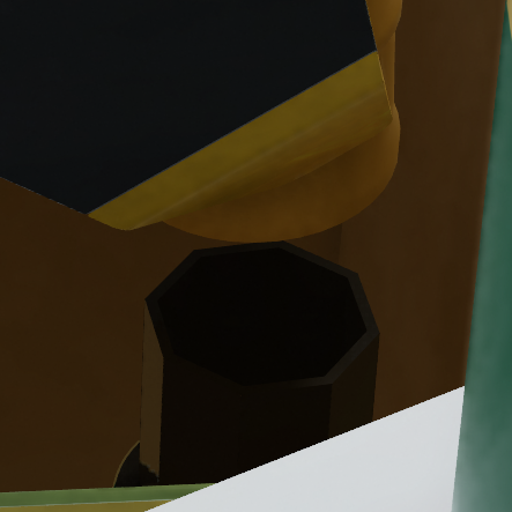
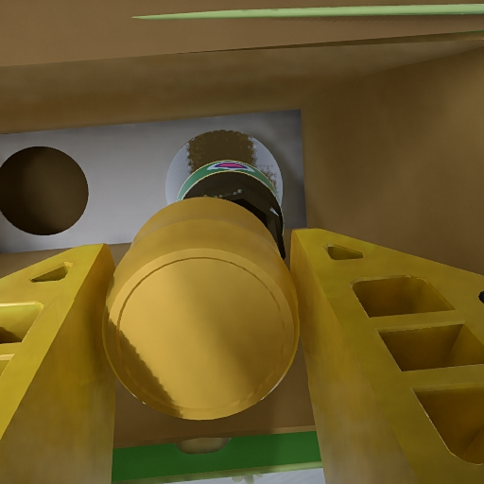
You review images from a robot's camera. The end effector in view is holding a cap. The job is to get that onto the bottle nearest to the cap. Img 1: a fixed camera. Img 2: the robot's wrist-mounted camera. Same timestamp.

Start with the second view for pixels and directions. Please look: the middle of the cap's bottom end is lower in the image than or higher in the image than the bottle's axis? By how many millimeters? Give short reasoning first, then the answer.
Leading end at [204, 271], bottle at [232, 246]
Gap along the axis ≈ 20.3 mm
Pushed straight on, it lands at [206, 251]
Its miss has a component of 5.4 px down in the image
Scale that way ≈ 3.76 px/mm
Offset = 5.4 / 3.76 = 1.4 mm
So: Lower, 1.4 mm
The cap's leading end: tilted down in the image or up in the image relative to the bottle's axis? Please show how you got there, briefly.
Leading end at [204, 271]
30 mm back along its center line: [202, 327]
If it were straight, that would be at [200, 318]
The difference has a component of 9.6 px down in the image
At about 5.73 px/mm, that's 9.6 / 5.73 = 1.7 mm
Its tail end leans asin(1.7 / 30) = 3° that way, so its leading end points up in the image
So: Up
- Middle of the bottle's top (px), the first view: [262, 315]
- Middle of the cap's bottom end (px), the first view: [255, 148]
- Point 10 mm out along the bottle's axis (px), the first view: [266, 252]
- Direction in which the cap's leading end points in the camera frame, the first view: [0.06, 0.74, 0.68]
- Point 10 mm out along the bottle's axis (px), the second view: [234, 254]
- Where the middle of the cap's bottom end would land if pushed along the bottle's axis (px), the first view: [247, 277]
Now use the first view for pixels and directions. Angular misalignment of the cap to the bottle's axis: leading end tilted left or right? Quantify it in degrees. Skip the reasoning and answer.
Right, 3°
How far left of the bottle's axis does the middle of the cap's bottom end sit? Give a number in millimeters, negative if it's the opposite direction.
2.0
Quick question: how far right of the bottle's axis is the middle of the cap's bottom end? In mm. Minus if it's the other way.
-2.0
